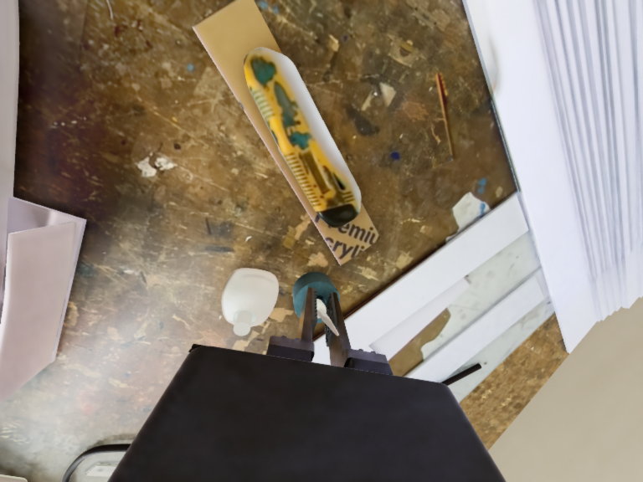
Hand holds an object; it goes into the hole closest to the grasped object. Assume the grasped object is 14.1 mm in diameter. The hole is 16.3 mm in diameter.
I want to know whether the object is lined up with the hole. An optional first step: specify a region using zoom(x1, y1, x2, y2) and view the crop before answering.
zoom(270, 280, 370, 380)
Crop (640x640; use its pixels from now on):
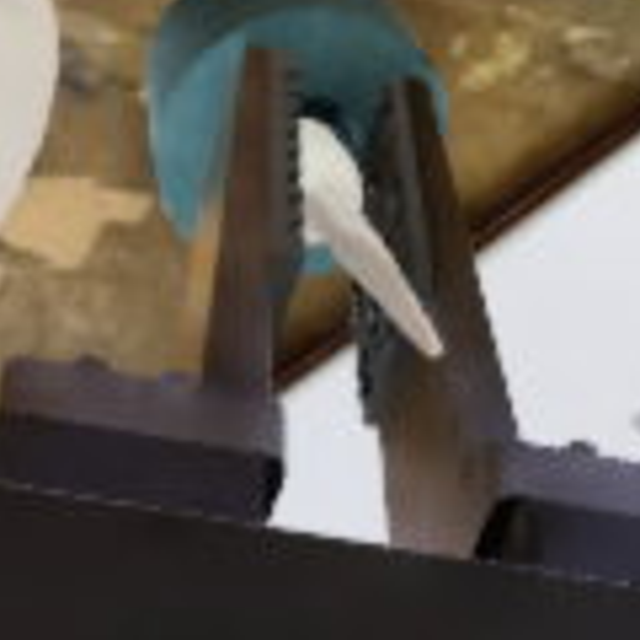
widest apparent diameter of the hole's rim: 113 px
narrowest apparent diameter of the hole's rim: 97 px
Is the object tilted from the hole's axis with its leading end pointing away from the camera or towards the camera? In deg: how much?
away, 20°
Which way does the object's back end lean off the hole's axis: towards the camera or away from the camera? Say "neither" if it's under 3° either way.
towards
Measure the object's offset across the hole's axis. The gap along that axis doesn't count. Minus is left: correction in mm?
2 mm
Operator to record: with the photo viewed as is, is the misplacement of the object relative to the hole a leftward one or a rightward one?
Leftward
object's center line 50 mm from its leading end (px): [368, 264]
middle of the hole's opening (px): [305, 147]
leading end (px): [296, 168]
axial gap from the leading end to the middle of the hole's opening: 5 mm
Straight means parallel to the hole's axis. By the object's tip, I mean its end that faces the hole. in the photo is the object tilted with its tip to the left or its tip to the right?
left
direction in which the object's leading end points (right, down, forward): [-0.18, 0.09, 0.98]
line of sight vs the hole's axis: 32°
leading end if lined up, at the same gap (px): [311, 167]
